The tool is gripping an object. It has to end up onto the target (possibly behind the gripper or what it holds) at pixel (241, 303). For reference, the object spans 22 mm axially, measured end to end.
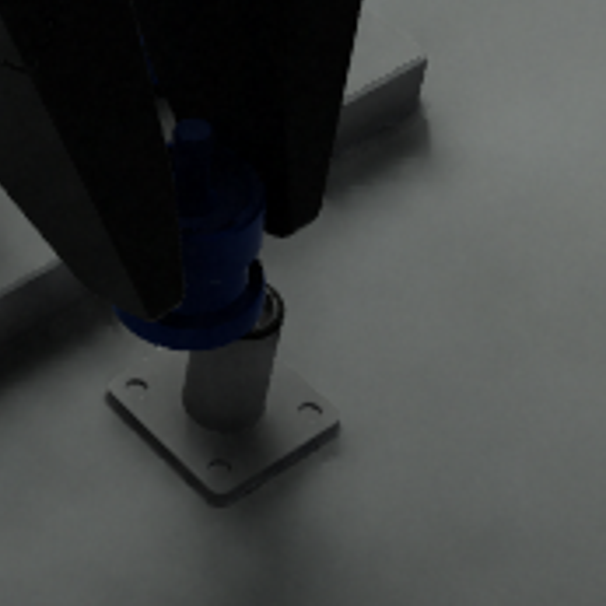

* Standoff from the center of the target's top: 2.6 mm
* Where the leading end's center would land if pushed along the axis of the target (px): (183, 315)
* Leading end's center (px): (186, 297)
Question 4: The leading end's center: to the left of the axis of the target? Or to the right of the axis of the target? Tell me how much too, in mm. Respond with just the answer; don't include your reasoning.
Left, 5.2 mm
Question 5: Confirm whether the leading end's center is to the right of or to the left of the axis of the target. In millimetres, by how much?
Left, 5.2 mm
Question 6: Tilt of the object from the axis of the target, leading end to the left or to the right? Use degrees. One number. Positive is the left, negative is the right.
-5
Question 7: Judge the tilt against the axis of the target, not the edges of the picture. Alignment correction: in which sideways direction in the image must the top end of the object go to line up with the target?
Right
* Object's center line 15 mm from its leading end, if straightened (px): (204, 189)
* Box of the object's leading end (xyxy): [110, 243, 263, 355]
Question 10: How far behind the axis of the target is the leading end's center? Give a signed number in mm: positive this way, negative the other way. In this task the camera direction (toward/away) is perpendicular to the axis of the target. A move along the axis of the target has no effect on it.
-2.9
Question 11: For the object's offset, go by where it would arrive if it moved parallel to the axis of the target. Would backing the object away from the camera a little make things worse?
No
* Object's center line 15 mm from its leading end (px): (191, 185)
